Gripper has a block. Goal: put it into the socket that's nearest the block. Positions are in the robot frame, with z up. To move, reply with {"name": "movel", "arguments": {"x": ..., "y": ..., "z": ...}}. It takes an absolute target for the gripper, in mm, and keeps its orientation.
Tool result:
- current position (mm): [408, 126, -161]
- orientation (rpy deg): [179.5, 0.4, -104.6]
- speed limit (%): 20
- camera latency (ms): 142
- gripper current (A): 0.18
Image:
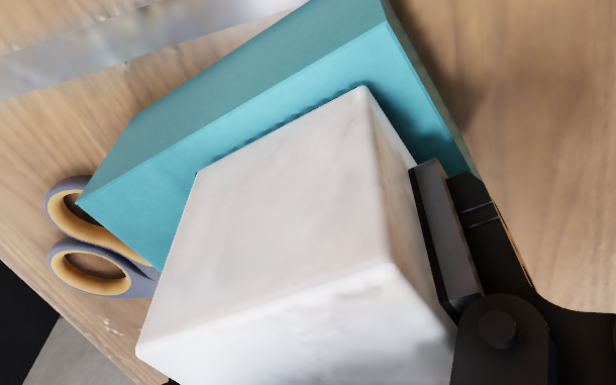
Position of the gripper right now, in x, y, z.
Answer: [408, 126, -161]
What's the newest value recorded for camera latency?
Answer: 142 ms
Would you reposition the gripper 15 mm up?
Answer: {"name": "movel", "arguments": {"x": 408, "y": 126, "z": -146}}
